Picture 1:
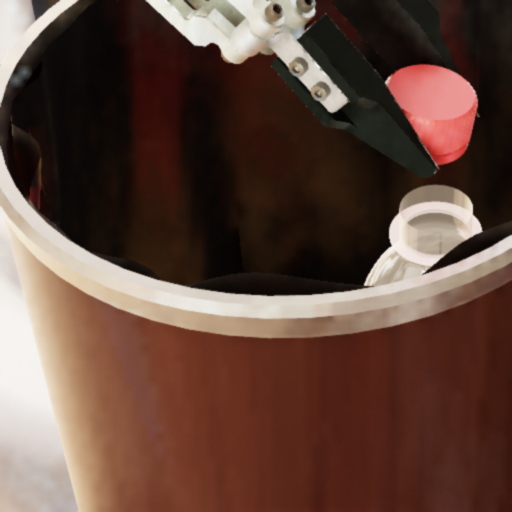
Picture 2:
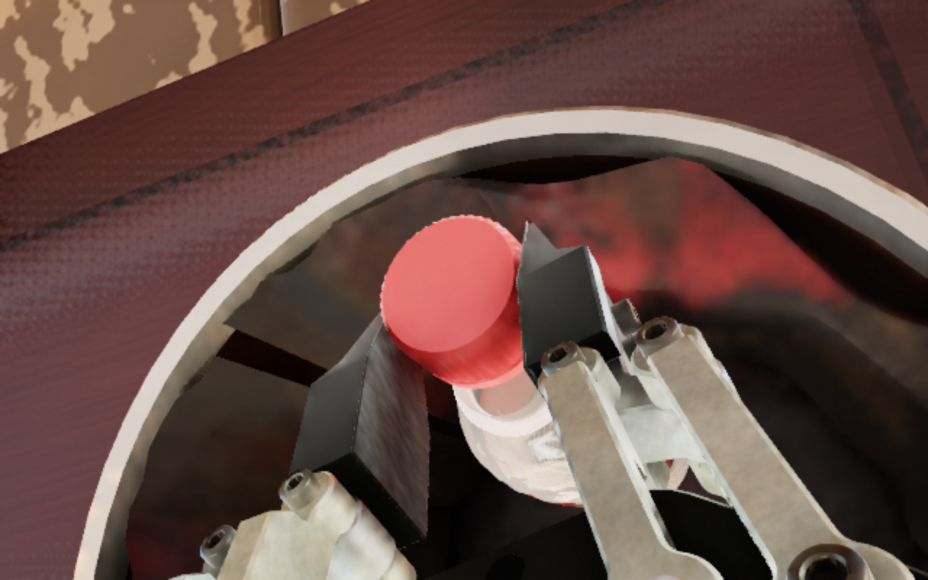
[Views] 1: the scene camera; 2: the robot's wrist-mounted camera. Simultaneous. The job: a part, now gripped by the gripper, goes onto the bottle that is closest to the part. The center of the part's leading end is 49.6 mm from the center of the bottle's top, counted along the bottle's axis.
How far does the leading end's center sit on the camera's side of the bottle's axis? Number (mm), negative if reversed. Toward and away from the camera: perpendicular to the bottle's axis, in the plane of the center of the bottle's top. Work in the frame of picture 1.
7.9
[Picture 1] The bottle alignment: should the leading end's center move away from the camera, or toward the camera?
away
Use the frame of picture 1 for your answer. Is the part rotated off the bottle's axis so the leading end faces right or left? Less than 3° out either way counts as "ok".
left
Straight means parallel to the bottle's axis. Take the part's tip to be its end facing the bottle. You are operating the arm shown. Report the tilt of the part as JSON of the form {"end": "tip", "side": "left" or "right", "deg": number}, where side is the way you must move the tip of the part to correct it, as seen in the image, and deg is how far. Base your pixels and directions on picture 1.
{"end": "tip", "side": "right", "deg": 9}
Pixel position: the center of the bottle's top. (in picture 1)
(435, 231)
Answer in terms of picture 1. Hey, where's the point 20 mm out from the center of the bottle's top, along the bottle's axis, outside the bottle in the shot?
(436, 188)
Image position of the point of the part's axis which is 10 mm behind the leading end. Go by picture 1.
(427, 110)
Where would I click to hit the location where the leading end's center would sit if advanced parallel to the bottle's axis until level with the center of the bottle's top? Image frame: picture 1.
(420, 246)
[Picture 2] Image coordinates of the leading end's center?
(483, 316)
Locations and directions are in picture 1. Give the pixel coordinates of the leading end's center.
(421, 133)
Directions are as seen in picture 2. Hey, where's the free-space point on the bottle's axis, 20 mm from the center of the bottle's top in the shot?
(485, 358)
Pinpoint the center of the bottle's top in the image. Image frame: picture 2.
(510, 373)
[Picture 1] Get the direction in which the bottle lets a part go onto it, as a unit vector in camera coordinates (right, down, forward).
[0.07, 0.73, 0.68]
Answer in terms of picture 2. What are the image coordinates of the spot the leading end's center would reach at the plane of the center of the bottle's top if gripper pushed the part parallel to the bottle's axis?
(544, 363)
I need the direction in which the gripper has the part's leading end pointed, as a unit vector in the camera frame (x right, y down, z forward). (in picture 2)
[0.42, 0.39, 0.82]
